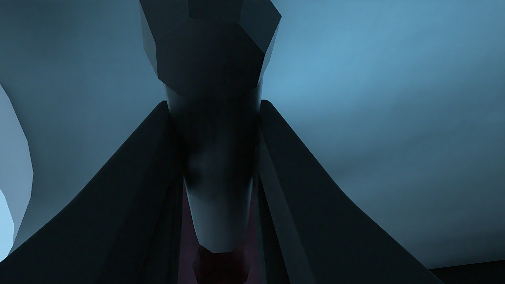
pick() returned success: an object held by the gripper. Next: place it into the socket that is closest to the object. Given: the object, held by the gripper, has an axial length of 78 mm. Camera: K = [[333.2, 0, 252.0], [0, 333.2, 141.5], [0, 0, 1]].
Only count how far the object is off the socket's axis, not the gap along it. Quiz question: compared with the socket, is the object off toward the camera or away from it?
Away from it
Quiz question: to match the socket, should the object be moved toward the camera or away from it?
Toward it
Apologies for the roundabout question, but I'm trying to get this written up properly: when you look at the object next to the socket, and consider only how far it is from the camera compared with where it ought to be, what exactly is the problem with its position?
It's too far from the camera
